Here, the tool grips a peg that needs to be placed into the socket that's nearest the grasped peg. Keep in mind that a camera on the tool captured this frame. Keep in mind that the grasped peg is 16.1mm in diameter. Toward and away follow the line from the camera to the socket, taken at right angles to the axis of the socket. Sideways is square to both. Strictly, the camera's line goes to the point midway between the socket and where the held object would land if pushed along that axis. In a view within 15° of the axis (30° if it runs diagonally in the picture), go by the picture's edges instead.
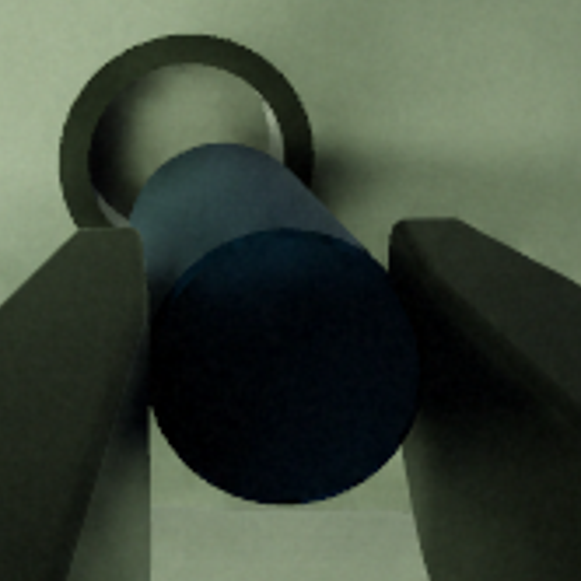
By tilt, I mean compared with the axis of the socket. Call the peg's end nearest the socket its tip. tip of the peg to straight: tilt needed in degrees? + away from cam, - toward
-8.0°

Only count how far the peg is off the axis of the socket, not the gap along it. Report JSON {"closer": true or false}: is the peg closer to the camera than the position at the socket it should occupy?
{"closer": false}
